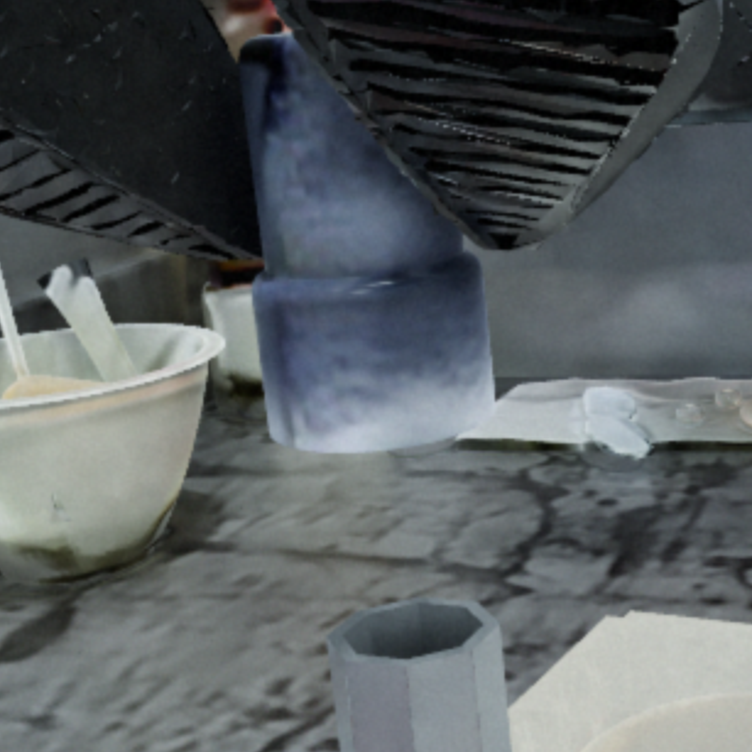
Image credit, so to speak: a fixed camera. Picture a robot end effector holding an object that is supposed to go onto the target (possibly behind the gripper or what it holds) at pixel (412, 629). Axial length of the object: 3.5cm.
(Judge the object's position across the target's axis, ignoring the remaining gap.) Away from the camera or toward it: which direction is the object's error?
Away from the camera.
